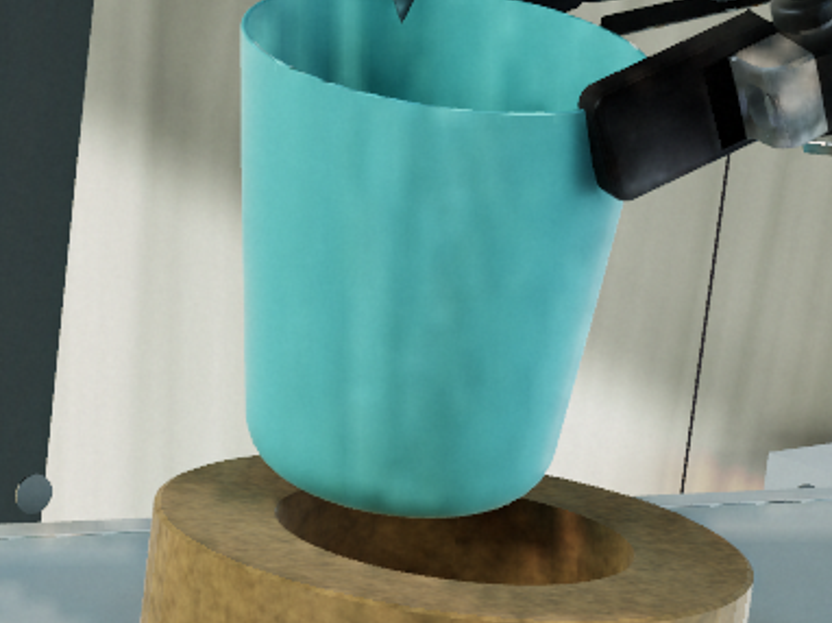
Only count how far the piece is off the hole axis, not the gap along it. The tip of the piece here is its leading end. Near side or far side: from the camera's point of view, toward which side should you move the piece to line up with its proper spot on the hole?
Near side
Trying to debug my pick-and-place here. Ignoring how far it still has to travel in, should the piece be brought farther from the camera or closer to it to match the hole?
Closer
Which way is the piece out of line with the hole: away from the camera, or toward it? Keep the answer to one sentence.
It is out of line away from the camera.
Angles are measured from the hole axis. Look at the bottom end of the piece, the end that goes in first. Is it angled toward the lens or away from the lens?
away
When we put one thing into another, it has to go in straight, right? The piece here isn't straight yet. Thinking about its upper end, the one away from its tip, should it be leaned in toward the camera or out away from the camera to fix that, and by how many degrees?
Out away from the camera, 7 degrees.
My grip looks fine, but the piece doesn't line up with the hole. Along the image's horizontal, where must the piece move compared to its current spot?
To the right of it.
